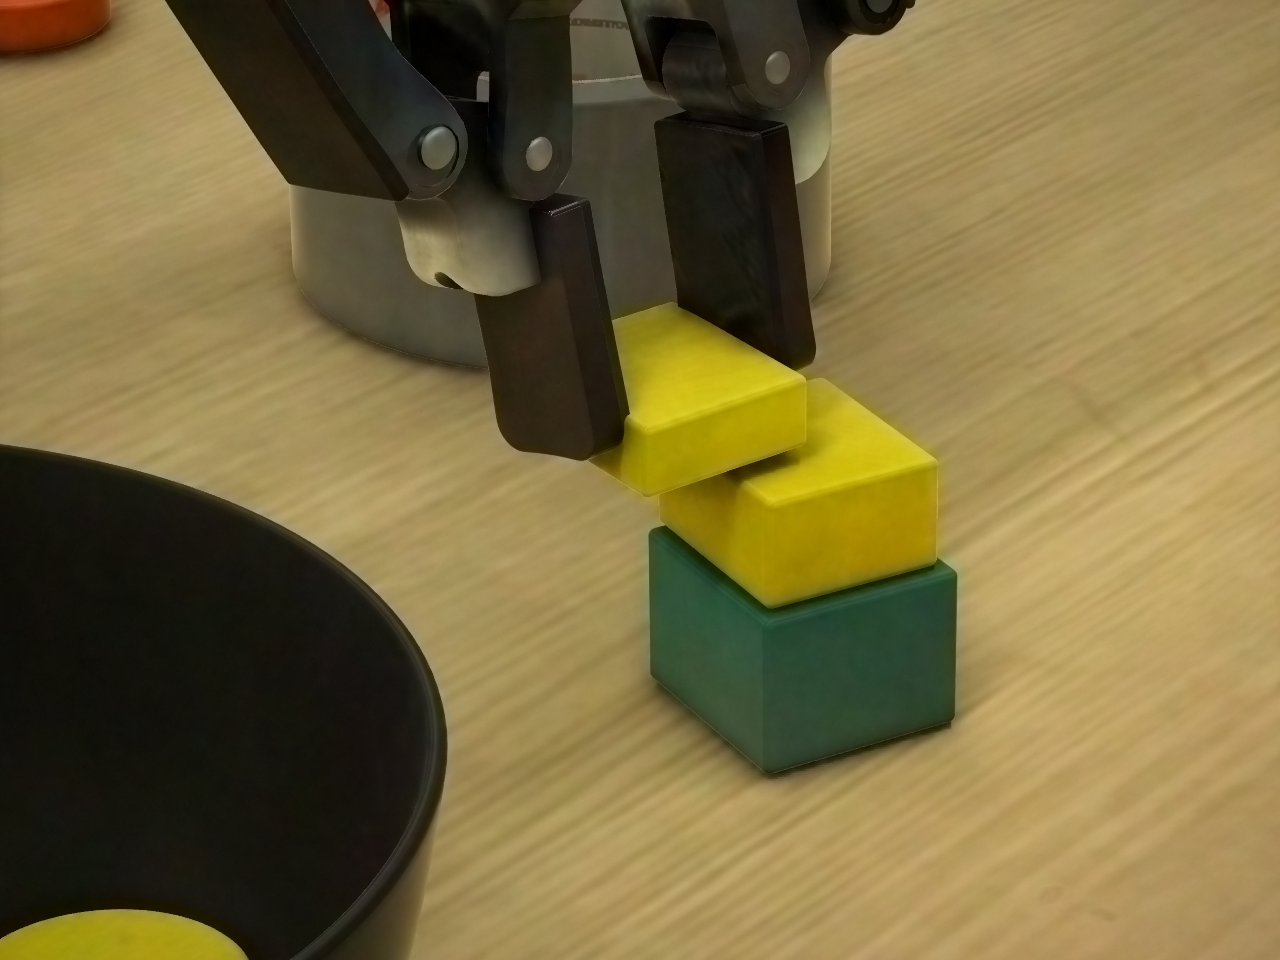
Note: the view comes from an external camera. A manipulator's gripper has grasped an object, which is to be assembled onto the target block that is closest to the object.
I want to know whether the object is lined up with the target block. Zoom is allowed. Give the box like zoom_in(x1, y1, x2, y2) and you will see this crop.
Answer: zoom_in(220, 20, 1010, 810)
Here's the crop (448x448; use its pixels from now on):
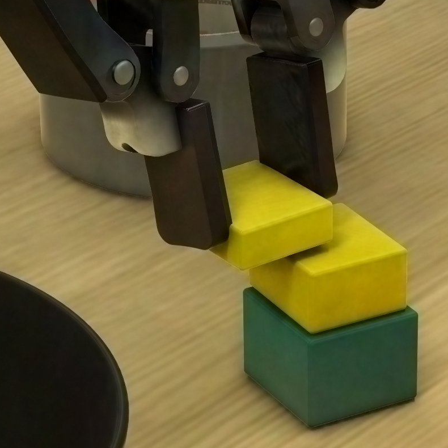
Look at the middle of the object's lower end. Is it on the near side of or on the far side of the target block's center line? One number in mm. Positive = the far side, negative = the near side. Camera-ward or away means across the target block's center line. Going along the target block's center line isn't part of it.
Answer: -3
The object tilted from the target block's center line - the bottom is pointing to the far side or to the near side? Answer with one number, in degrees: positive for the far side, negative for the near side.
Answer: 1
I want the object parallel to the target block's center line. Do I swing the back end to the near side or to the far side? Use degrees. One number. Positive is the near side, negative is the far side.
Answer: -1
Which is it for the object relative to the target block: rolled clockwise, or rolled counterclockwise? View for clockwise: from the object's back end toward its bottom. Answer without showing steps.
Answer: counterclockwise
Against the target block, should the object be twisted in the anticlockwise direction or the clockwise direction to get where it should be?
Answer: clockwise
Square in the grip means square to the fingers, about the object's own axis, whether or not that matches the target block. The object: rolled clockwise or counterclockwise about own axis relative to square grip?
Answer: clockwise
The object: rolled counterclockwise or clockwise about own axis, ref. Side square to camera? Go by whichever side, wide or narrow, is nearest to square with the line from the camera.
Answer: counterclockwise
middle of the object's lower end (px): [249, 234]
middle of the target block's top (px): [327, 236]
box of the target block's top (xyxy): [245, 200, 409, 274]
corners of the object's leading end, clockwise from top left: [166, 226], [257, 196], [334, 241], [241, 273]
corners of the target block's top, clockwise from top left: [245, 224], [342, 200], [409, 248], [310, 274]
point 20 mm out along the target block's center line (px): [327, 163]
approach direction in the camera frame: [0.01, 0.90, 0.44]
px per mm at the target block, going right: 4.0
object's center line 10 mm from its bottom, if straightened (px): [249, 197]
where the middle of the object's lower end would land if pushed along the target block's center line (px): [250, 242]
